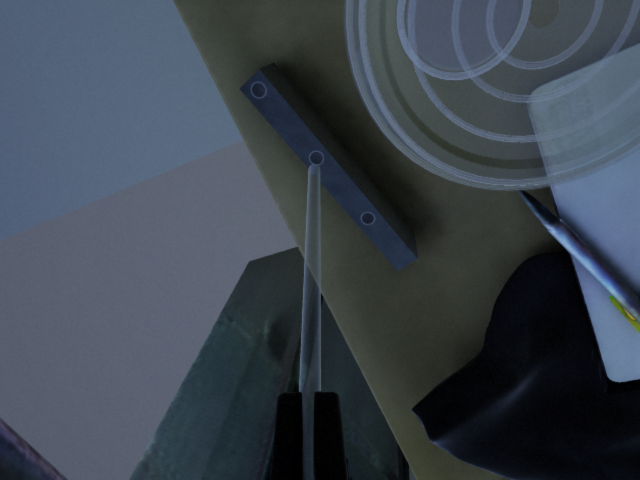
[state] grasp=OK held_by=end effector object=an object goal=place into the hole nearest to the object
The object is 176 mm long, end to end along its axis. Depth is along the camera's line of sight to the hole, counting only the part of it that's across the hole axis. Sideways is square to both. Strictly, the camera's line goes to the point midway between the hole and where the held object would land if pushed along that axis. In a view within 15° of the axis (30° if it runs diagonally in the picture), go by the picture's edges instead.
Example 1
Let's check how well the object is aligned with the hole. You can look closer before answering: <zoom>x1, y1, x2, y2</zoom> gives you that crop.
<zoom>270, 110, 370, 210</zoom>
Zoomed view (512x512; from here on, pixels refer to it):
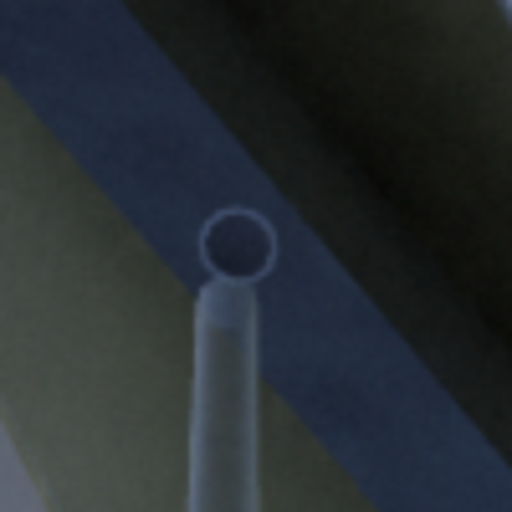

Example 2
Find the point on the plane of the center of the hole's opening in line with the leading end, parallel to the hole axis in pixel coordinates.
[232, 290]

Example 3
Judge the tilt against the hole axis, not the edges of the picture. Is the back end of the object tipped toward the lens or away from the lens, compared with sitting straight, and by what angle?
Away from the lens, 6°

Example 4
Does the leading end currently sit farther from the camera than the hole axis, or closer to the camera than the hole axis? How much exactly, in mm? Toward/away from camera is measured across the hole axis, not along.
farther, 4.5 mm

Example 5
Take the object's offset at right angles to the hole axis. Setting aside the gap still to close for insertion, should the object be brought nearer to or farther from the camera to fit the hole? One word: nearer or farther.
nearer

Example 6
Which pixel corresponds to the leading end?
[227, 302]

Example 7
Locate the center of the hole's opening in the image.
[238, 246]

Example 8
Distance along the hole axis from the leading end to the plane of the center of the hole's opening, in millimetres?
3.8 mm

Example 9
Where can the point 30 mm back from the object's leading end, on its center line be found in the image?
[224, 466]

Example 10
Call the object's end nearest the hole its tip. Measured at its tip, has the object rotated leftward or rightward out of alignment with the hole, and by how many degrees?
Leftward, 11°
